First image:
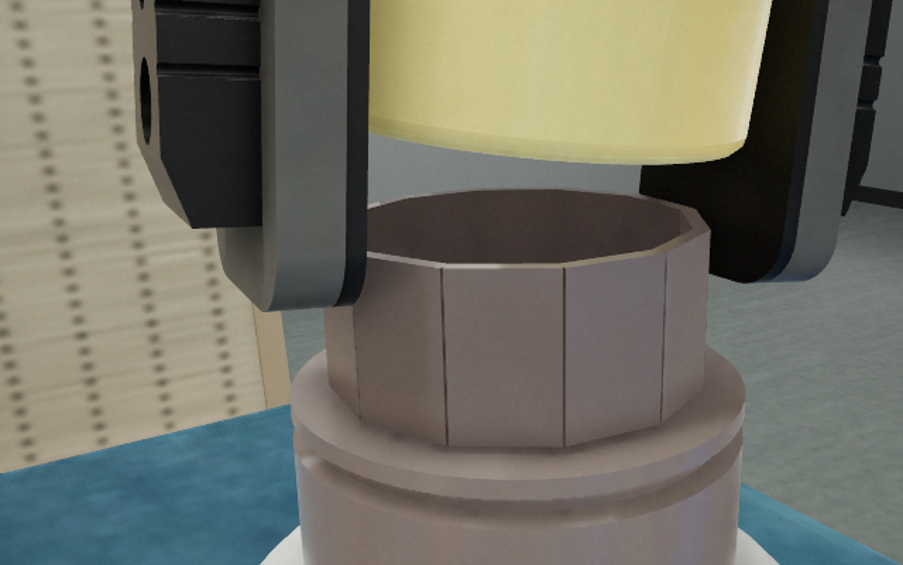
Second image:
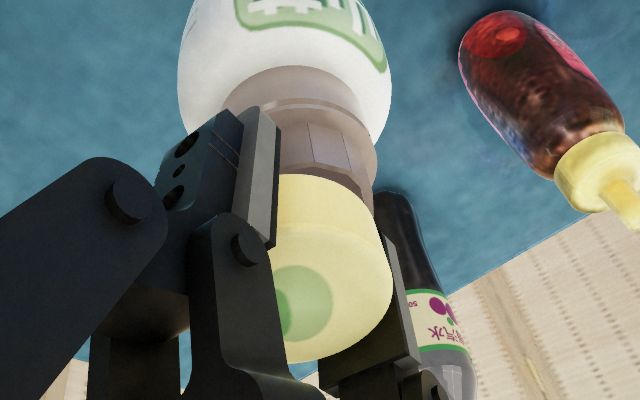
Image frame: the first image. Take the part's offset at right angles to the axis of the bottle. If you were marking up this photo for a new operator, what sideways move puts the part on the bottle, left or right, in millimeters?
Left, 0.7 mm
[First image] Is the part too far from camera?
Yes
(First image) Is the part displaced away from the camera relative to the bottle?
Yes
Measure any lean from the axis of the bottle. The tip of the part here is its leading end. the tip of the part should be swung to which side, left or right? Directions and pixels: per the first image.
right
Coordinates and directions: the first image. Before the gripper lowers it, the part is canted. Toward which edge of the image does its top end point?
Right
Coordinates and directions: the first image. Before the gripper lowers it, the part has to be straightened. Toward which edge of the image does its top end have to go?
Left
